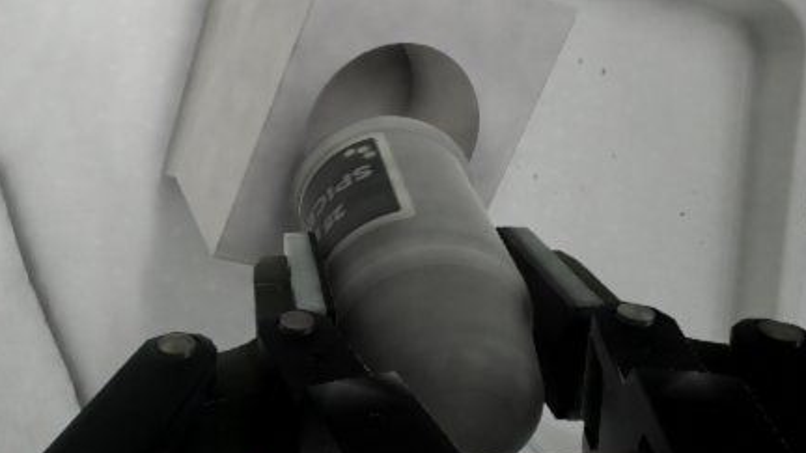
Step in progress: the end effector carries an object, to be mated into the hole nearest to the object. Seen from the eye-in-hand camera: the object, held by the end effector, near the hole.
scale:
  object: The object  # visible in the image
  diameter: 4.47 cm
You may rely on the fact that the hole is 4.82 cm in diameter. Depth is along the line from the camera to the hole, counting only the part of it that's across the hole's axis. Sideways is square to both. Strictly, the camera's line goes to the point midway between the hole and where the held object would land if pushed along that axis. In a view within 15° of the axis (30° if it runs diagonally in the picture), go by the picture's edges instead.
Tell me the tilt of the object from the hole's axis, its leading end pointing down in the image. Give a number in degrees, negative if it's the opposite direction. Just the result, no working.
-14

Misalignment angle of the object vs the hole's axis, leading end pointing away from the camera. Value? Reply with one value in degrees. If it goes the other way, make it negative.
6
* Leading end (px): (380, 195)
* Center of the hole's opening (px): (393, 136)
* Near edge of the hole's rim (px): (329, 79)
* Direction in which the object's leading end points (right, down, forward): [-0.02, -0.40, 0.91]
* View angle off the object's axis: 33°
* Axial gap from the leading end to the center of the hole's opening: 7.6 mm
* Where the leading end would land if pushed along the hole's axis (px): (367, 183)
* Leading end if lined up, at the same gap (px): (407, 146)
